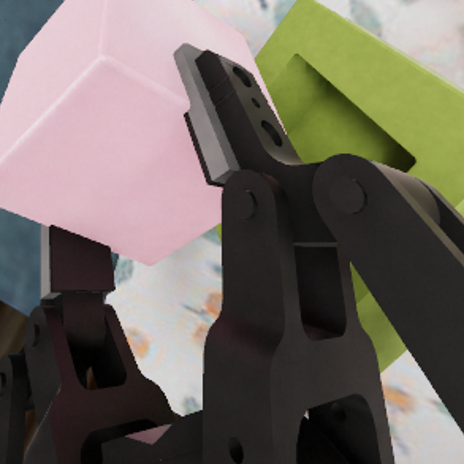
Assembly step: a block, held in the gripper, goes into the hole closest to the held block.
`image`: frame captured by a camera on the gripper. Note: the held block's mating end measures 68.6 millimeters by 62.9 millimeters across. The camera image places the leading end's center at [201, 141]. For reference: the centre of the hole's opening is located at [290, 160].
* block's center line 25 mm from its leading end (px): [151, 114]
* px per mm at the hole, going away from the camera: 2.1
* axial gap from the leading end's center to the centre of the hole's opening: 39.7 mm
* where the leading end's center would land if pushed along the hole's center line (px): [275, 166]
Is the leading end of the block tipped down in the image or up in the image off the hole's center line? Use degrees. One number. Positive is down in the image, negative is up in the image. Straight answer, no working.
7
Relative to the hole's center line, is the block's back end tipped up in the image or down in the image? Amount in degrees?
7 degrees up
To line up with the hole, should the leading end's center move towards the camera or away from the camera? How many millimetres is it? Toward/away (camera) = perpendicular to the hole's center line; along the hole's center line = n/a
6.8 mm towards
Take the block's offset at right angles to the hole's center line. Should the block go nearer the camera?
Yes
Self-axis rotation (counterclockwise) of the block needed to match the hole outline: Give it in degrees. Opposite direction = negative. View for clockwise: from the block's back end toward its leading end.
12
